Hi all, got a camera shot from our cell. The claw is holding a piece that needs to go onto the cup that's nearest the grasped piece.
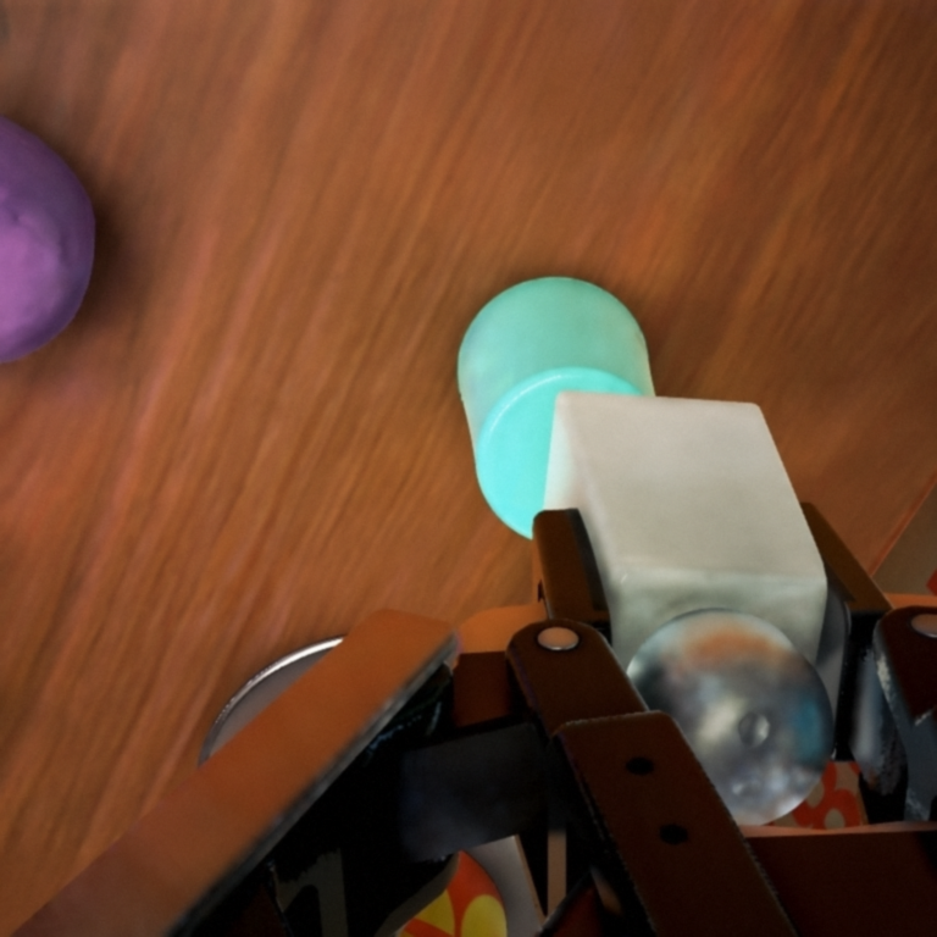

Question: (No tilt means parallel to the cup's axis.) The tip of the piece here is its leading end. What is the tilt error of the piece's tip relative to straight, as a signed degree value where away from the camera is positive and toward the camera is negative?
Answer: -4°
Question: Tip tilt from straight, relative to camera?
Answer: 4° toward the camera.
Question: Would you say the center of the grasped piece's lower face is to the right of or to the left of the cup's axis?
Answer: right
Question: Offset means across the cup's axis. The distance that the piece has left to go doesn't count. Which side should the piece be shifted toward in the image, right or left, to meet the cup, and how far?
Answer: Left, 11.5 mm
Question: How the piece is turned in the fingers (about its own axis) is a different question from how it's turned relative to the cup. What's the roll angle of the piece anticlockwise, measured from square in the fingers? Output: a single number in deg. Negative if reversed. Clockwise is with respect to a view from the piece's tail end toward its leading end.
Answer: -6
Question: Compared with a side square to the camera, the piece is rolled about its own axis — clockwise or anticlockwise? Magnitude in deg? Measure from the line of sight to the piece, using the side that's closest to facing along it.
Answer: 25 deg clockwise
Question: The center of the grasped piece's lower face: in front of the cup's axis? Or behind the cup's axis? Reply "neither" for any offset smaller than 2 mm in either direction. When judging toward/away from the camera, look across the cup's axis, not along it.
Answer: neither
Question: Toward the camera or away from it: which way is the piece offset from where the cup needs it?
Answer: Toward
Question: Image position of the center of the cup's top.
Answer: (572, 462)
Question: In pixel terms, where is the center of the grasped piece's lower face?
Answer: (644, 487)
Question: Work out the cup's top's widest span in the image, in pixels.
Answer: 190
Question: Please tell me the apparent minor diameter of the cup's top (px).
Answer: 176
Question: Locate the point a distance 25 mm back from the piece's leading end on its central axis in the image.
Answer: (667, 555)
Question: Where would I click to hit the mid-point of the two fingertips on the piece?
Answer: (670, 562)
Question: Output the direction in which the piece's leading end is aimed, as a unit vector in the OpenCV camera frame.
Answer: [0.00, -0.41, 0.91]
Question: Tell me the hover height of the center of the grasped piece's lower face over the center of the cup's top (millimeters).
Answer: 25.5
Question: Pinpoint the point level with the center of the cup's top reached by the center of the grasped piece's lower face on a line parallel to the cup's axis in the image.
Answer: (626, 439)
